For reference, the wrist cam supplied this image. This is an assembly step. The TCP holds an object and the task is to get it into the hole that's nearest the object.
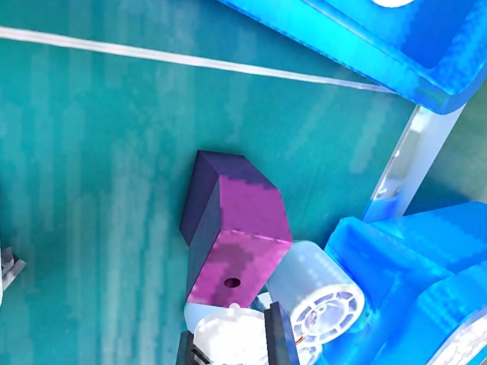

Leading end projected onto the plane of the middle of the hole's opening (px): x=233, y=285
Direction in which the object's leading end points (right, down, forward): [-0.05, -0.54, 0.84]

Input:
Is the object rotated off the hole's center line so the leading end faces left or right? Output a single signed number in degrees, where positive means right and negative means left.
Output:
+1
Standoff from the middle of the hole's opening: 9.7 mm

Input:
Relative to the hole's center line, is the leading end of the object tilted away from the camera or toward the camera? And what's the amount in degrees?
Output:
Away, 6 deg

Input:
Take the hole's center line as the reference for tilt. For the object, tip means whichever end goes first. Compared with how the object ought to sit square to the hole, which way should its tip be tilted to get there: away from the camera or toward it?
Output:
Toward it
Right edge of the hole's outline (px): x=240, y=282
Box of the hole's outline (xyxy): [223, 277, 240, 287]
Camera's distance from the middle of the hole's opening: 15.1 cm
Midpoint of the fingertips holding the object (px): x=235, y=328
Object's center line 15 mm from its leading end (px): x=235, y=338
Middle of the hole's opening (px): x=232, y=283
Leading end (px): x=234, y=305
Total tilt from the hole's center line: 6 deg
